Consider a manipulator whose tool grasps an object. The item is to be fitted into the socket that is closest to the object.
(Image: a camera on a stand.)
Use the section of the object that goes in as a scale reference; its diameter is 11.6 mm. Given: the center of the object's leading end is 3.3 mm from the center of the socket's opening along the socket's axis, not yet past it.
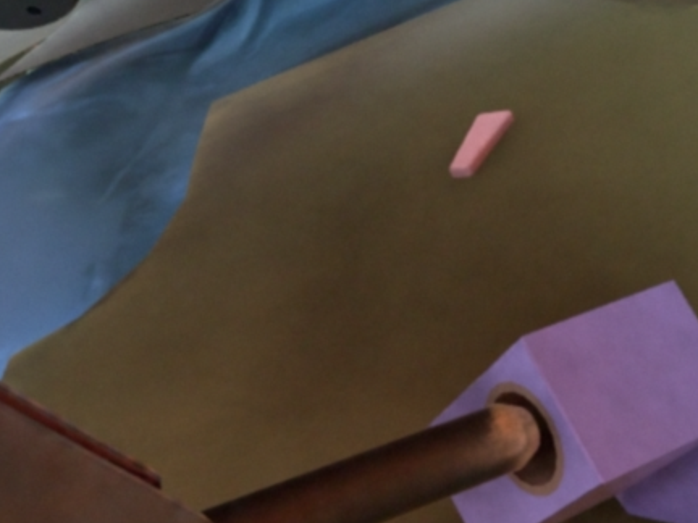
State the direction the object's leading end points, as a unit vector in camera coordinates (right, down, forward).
[0.86, -0.26, 0.44]

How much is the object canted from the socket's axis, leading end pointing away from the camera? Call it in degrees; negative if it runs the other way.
-4

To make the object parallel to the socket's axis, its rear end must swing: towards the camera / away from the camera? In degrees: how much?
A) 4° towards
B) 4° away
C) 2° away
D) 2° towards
A

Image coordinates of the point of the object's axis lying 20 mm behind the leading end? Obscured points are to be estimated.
(425, 467)

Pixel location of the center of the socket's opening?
(522, 439)

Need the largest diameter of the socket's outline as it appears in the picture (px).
100

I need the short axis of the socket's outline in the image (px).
56

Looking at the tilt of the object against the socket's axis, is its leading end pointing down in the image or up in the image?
down

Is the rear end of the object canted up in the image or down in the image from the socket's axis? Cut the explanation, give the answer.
up

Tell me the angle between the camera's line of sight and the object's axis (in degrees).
60

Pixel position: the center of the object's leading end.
(526, 429)

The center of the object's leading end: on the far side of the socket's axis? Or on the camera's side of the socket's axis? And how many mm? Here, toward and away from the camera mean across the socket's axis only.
7 mm to the camera's side

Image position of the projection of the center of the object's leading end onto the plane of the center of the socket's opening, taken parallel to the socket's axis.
(540, 422)

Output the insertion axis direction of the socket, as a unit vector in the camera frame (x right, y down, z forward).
[0.82, -0.27, 0.51]

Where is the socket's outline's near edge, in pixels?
(549, 427)
